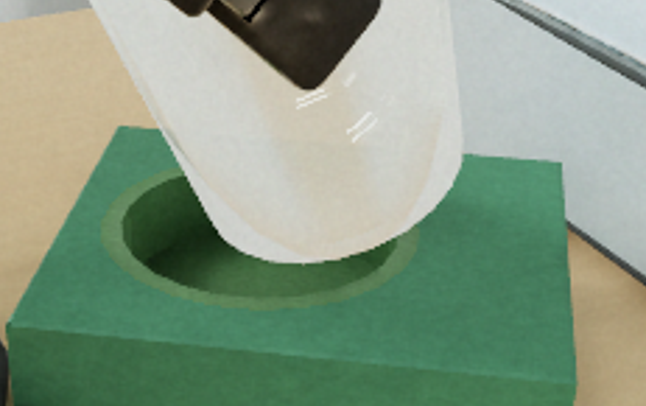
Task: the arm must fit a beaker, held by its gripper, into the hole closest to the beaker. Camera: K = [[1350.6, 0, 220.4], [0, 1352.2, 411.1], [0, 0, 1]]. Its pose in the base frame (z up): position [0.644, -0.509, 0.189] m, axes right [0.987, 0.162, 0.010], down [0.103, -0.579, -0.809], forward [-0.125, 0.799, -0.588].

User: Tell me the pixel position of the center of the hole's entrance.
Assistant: (259, 226)

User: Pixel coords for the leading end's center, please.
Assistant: (332, 169)

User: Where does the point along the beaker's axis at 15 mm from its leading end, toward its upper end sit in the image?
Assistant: (315, 117)

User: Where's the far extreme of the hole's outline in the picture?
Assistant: (265, 165)

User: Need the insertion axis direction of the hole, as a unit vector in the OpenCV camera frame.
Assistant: [-0.01, 0.81, 0.59]

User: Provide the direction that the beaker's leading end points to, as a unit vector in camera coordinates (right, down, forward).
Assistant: [0.30, 0.63, 0.72]

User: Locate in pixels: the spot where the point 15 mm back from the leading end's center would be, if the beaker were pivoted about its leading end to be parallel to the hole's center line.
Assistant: (336, 107)

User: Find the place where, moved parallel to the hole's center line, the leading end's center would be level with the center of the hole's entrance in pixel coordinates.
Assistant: (327, 238)

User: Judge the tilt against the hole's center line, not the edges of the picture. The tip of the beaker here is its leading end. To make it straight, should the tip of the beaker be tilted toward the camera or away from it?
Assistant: The tip should be tilted 14° toward the camera.

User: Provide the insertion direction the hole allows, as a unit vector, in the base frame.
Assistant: [0.00, 0.00, -1.00]

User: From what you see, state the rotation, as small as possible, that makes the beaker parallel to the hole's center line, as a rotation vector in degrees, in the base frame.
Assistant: [-15, 16, 0]

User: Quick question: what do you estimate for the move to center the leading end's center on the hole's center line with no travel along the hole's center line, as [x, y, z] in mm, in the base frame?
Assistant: [-16.7, 2.9, 0.0]

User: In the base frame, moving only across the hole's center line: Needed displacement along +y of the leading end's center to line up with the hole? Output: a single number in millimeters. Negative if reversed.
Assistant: 2.9

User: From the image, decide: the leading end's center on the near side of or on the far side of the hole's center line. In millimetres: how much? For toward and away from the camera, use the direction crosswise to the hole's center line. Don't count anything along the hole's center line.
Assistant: 4.5 mm to the near side

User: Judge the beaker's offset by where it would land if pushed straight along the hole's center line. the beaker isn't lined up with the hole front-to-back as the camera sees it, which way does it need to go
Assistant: back, away from the camera

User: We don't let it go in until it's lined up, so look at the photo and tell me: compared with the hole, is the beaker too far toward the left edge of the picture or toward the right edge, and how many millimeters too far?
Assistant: Toward the right edge, 16.3 mm

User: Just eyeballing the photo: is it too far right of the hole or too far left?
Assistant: It's too far right.
